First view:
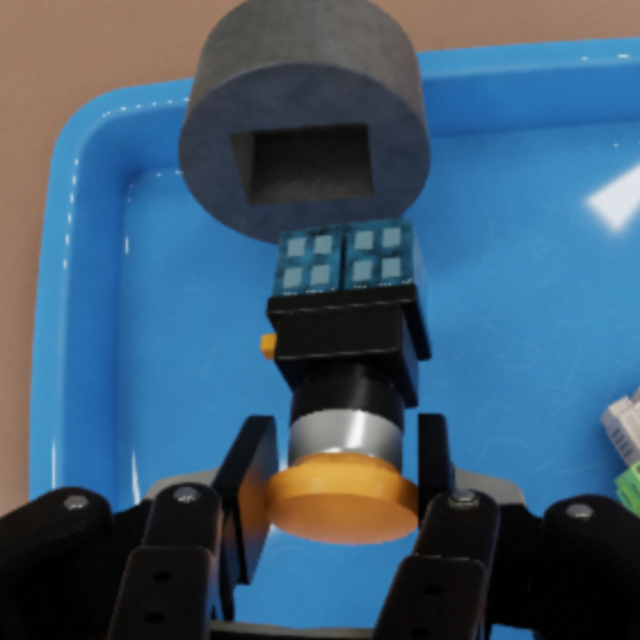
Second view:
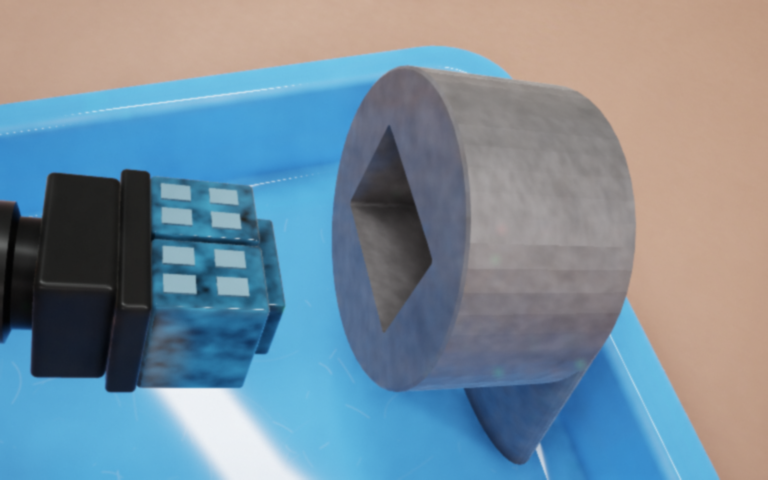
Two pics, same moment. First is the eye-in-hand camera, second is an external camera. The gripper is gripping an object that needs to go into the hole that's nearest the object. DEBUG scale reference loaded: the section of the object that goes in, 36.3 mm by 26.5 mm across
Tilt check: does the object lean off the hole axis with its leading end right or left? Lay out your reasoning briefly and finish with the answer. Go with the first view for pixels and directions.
Leading end at (356, 241)
50 mm back along its center line: (347, 406)
If it were straight, that would be at (361, 405)
The difference has a component of 13.8 px left
At about 4.36 px/mm, that's 13.8 / 4.36 = 3.2 mm
Its rear end leans asin(3.2 / 50) = 4° that way, so its leading end points right
Answer: right
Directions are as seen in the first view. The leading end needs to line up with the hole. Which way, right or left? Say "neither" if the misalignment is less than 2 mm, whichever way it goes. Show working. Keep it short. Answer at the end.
Leading end at (356, 241), hole at (303, 166)
Gap along the axis ≈ 29.9 mm
Pushed straight in, it lands at (355, 166)
Its miss has a component of 51.3 px right
Scale that way ≈ 3.36 px/mm
Offset = 51.3 / 3.36 = 15.3 mm
Answer: left
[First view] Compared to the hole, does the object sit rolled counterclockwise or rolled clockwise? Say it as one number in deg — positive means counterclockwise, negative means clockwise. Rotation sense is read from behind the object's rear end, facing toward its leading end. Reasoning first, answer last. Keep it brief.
Across its leading end, its midline runs from (313, 246) to (400, 236)
Matched to the hole, that would run from (312, 242) to (401, 240)
So it's rolled about 7° counterclockwise
Answer: 7
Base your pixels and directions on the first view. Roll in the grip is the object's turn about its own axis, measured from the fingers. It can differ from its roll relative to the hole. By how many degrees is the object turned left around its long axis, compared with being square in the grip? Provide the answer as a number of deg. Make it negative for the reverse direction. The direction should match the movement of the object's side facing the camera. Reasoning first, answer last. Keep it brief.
Across its leading end, its midline runs from (313, 246) to (400, 236)
Square in the fingers, that would run from (312, 242) to (401, 241)
So it's rolled about 9° left
Answer: 9
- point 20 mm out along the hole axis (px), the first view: (301, 214)
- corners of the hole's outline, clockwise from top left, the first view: (228, 133), (366, 121), (374, 196), (247, 205)
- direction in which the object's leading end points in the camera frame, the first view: [0.01, -0.74, 0.67]
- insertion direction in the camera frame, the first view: [-0.06, -0.74, 0.67]
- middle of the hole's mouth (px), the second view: (386, 228)
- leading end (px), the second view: (270, 286)
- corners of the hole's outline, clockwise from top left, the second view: (389, 122), (433, 261), (383, 334), (349, 202)
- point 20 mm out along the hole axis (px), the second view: (305, 225)
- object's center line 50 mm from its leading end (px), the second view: (8, 271)
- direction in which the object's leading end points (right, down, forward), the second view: [0.92, 0.08, 0.37]
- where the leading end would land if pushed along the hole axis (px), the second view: (399, 286)
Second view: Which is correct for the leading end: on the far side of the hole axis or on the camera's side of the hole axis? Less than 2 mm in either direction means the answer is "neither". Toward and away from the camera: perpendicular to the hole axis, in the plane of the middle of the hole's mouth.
camera's side
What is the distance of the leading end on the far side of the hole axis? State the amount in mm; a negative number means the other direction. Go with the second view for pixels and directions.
-7.5
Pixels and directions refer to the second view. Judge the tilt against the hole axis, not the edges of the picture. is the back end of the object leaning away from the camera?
yes
